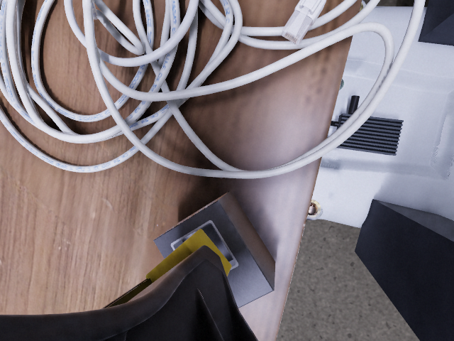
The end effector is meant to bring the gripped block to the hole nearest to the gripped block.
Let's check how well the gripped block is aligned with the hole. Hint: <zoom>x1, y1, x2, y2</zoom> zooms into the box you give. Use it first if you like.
<zoom>140, 200, 280, 340</zoom>
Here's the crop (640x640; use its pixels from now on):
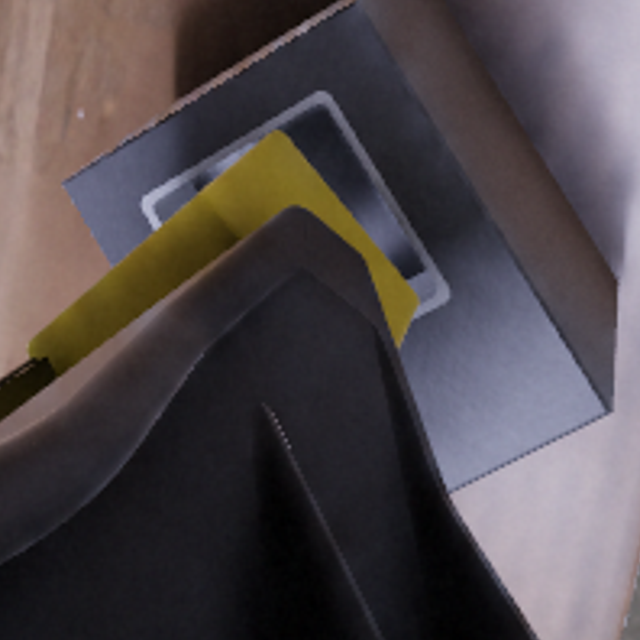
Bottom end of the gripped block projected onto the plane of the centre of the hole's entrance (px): (298, 242)
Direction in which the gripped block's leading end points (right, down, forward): [0.21, -0.04, 0.98]
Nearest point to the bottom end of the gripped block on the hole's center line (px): (265, 282)

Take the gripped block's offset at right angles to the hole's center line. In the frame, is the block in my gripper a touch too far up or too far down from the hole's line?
up

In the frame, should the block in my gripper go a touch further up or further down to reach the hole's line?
down

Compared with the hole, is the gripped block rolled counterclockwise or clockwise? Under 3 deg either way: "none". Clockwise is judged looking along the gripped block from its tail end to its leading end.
Counterclockwise

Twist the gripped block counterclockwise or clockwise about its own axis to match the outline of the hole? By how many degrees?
Clockwise, 9 deg
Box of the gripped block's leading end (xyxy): [128, 123, 425, 428]

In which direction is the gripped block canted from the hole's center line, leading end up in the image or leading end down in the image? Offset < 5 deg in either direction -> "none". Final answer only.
none
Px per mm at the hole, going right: 7.9

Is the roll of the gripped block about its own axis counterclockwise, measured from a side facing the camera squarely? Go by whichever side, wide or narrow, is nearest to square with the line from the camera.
No
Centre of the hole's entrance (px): (291, 247)

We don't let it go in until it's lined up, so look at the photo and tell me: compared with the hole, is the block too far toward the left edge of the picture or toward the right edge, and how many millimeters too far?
Toward the right edge, 0.9 mm

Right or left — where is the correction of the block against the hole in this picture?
Left
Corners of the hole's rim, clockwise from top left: (149, 204), (322, 99), (441, 293), (261, 391)
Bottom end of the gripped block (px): (272, 277)
